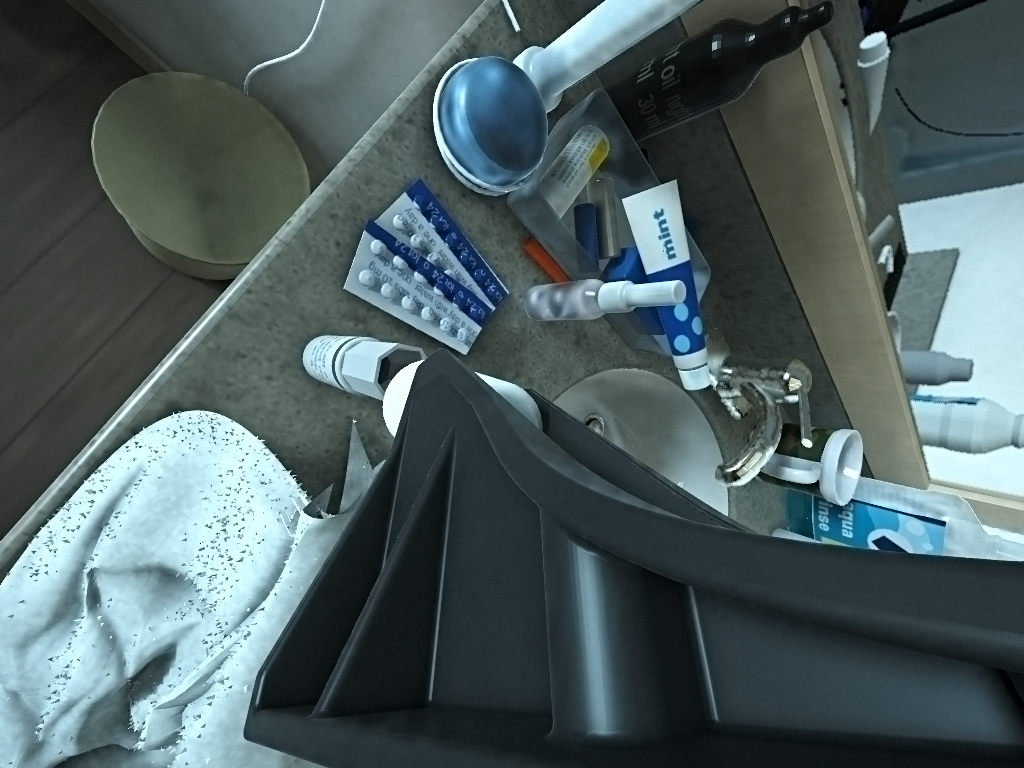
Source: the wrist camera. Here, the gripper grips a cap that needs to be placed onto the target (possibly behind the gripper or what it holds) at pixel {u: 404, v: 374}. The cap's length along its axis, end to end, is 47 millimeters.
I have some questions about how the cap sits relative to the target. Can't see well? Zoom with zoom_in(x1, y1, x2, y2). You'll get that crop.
zoom_in(290, 300, 450, 460)
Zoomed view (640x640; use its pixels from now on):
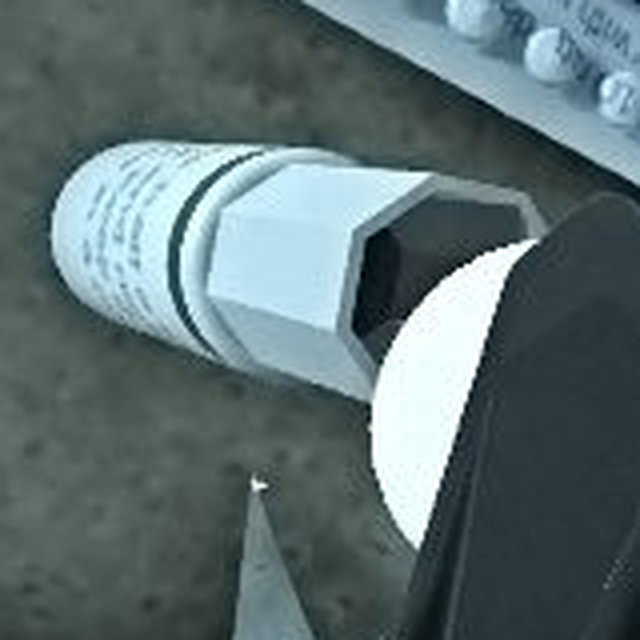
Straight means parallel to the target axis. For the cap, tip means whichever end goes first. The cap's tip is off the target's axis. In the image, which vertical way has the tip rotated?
Up
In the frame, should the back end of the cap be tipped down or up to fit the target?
up
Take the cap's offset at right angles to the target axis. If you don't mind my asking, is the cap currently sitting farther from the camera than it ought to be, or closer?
closer
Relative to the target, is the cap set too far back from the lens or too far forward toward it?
Too far forward toward the lens, 1.6 mm.
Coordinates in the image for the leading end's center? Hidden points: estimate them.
(540, 411)
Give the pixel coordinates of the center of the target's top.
(459, 299)
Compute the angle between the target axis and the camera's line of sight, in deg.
23 degrees
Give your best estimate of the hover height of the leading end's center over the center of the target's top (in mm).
26.3 mm
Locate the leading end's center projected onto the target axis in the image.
(581, 325)
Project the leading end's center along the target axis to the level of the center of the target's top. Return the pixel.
(422, 374)
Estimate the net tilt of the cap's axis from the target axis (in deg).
5 degrees
